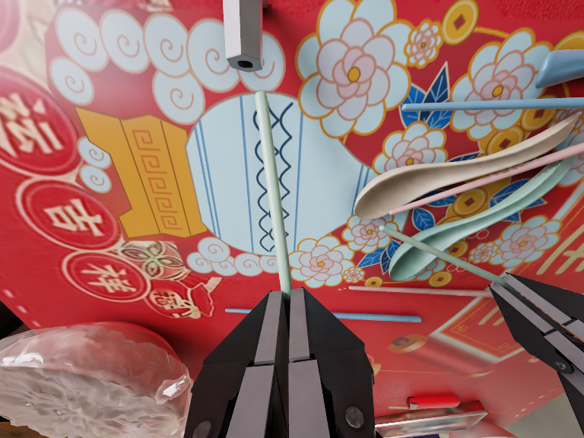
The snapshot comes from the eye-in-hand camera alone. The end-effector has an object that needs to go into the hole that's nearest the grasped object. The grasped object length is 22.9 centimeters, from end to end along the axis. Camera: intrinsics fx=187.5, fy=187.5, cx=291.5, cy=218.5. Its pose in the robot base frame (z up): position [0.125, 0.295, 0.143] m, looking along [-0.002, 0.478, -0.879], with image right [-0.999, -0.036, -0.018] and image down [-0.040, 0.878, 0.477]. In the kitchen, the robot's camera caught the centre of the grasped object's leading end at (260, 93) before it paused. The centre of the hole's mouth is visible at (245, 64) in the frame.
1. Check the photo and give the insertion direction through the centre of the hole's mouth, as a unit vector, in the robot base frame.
[0.00, -0.98, -0.20]
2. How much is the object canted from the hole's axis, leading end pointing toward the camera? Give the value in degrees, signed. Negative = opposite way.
-20
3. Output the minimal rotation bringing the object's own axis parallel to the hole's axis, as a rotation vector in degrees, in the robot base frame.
[-18, 2, -10]
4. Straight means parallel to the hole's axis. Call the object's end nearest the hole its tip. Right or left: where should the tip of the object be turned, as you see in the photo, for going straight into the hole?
right
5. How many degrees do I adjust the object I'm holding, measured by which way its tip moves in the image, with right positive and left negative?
6°
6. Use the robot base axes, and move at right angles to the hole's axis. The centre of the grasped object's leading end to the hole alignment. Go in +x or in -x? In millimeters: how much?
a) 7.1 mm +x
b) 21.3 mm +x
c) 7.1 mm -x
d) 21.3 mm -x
a
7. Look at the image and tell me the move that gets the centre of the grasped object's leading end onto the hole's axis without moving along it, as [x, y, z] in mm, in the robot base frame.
[7.1, -0.1, 0.7]
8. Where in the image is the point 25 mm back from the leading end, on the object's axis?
(267, 142)
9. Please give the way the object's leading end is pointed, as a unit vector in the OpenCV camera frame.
[-0.13, -0.99, 0.02]
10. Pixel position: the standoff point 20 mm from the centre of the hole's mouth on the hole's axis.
(246, 111)
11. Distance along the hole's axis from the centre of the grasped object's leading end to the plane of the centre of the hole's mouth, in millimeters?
11.5 mm
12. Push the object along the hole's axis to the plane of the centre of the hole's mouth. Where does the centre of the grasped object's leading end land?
(260, 65)
